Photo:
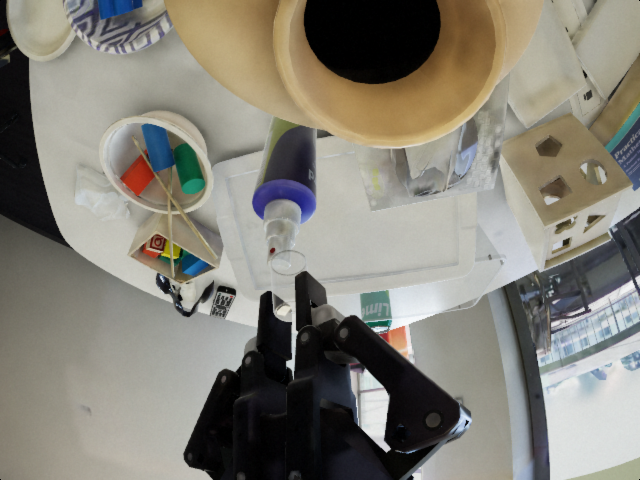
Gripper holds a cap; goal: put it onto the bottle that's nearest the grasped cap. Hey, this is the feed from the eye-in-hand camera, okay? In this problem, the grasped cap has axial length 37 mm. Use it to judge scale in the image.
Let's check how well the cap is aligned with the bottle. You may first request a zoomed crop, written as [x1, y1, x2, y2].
[200, 210, 340, 350]
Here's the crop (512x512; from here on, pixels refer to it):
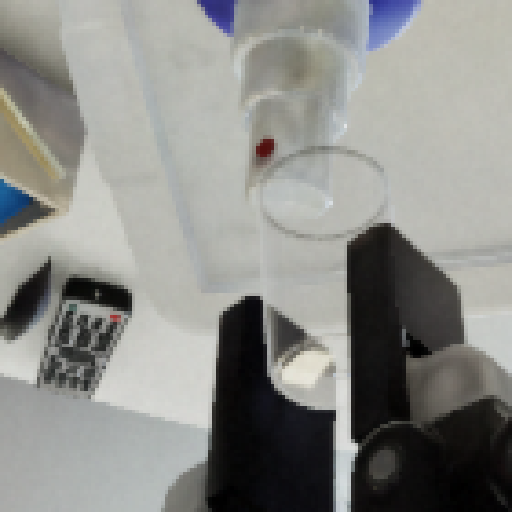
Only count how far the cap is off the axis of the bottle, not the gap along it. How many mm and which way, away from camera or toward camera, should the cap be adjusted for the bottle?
11 mm away from the camera.
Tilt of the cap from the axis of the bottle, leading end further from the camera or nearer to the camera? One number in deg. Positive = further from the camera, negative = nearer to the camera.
14
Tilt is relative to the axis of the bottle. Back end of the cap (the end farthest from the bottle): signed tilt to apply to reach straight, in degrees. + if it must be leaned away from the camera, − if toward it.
14°
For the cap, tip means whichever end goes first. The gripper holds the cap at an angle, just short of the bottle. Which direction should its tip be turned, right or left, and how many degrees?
Right, 6 degrees
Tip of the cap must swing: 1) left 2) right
2
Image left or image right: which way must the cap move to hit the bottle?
Image left
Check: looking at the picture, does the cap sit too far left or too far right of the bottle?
Too far right
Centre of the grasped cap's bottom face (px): (324, 195)
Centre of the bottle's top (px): (287, 202)
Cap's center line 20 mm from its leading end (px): (332, 286)
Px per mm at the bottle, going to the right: 5.5
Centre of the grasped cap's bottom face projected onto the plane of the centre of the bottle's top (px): (325, 172)
